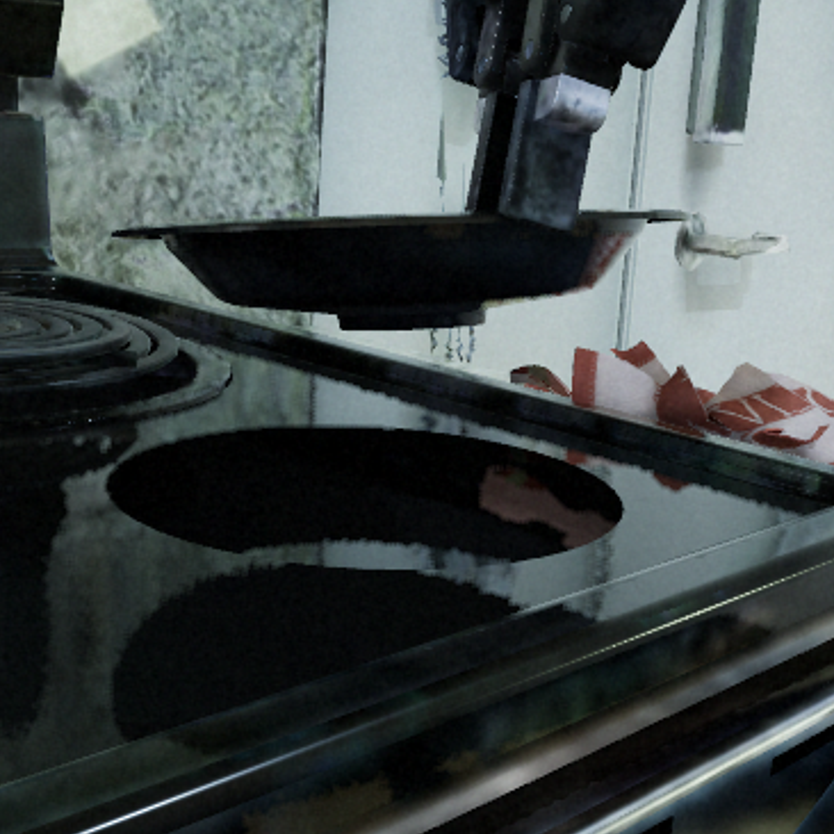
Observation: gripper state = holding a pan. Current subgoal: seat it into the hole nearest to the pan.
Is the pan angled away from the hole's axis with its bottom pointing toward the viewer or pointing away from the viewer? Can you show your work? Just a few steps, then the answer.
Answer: If it were straight, the pan would be seen about 81° from end-on
It's seen about 87° from end-on
Its back end leans 87 - 81 = 6° away from the viewer, so its bottom points toward the viewer
So: toward

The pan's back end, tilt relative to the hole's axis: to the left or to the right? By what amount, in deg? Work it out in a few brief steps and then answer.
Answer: Bottom at [413, 326]
30 mm back along its center line: [408, 235]
If it were straight, that would be at [418, 236]
The difference has a component of 9.8 px to the left
At about 3.04 px/mm, that's 9.8 / 3.04 = 3.2 mm
Its back end leans asin(3.2 / 30) = 6° that way, so its bottom points to the right
So: 6° left

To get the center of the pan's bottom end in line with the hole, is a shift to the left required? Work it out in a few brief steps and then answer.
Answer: Bottom at [413, 326], hole at [371, 487]
Gap along the axis ≈ 54.6 mm
Pushed straight in, it lands at [404, 482]
Its miss has a component of 32.9 px to the right
Scale that way ≈ 2.94 px/mm
Offset = 32.9 / 2.94 = 11.2 mm
So: yes
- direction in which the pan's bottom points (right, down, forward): [0.03, 0.98, 0.18]
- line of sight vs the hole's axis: 74°
